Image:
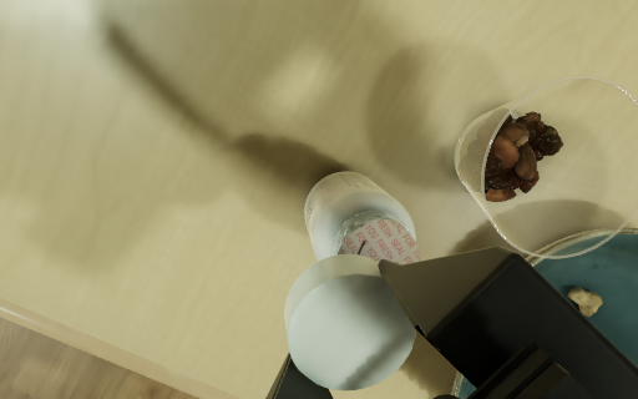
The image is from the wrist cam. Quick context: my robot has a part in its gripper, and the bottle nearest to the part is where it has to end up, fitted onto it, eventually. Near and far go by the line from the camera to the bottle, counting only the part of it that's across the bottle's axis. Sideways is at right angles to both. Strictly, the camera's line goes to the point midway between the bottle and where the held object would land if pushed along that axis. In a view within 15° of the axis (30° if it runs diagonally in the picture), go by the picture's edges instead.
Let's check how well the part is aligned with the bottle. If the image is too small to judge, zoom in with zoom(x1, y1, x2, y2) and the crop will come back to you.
zoom(170, 99, 470, 399)
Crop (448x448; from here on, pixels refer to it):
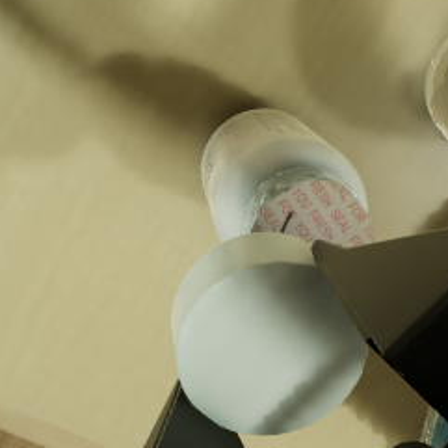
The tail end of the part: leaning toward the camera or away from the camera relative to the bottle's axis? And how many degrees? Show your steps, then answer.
Leading end at (260, 314)
10 mm back along its center line: (268, 336)
If it were straight, that would be at (267, 335)
The difference has a component of 0.7 px away from the camera
At about 3.8 px/mm, that's 0.7 / 3.8 = 0.2 mm
Its tail end leans asin(0.2 / 10) = 1° that way, so its leading end points toward the camera
Answer: 1° away
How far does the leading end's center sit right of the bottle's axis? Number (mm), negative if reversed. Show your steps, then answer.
Leading end at (260, 314), bottle at (314, 244)
Gap along the axis ≈ 22.7 mm
Pushed straight on, it lands at (246, 275)
Its miss has a component of 74.4 px left
Scale that way ≈ 3.5 px/mm
Offset = 74.4 / 3.5 = 21.3 mm
Answer: -21.3
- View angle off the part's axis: 31°
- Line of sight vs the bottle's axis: 27°
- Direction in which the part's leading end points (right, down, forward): [-0.12, -0.24, 0.96]
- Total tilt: 1°
